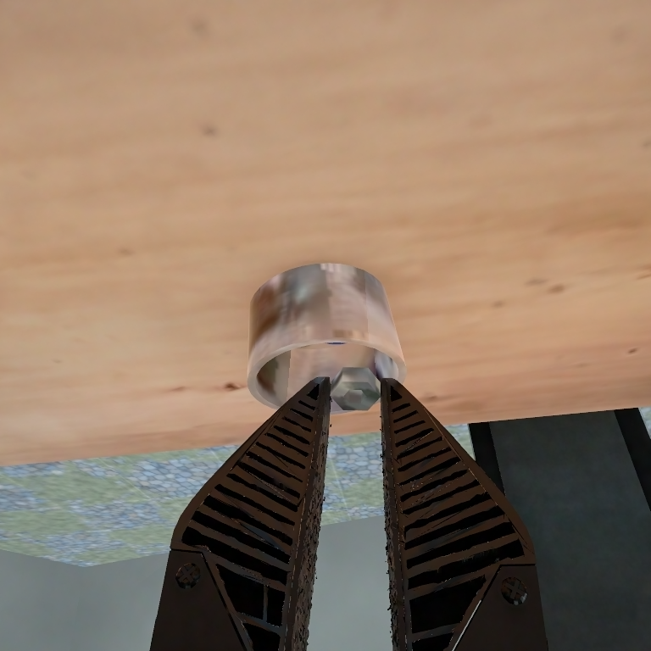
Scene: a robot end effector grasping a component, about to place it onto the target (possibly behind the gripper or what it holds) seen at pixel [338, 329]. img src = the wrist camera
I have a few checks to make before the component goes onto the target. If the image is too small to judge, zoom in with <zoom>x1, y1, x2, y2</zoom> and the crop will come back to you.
<zoom>280, 290, 450, 460</zoom>
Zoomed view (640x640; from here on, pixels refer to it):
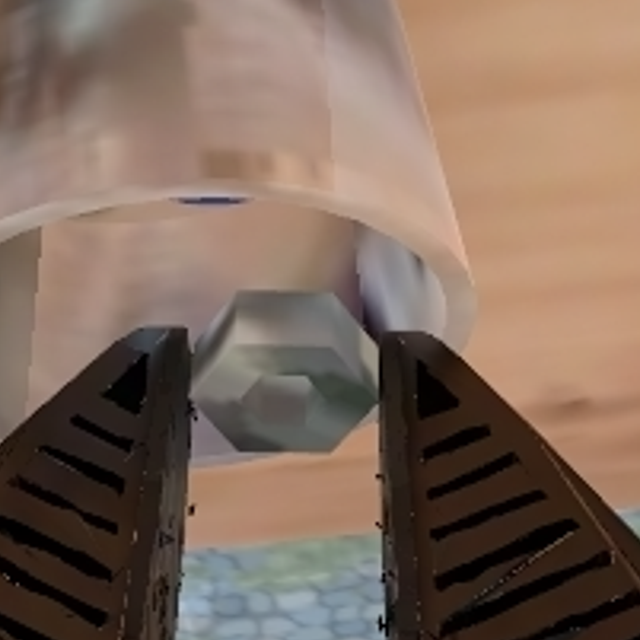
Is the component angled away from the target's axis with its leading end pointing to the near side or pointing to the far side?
far side
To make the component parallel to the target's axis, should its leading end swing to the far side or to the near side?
near side
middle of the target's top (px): (222,150)
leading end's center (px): (285,346)
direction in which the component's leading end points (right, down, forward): [0.07, -0.67, 0.74]
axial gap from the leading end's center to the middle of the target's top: 0.017 m
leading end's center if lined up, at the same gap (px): (237,352)
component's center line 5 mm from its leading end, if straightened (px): (291,410)
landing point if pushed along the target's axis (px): (267,143)
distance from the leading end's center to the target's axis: 0.003 m
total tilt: 15 degrees
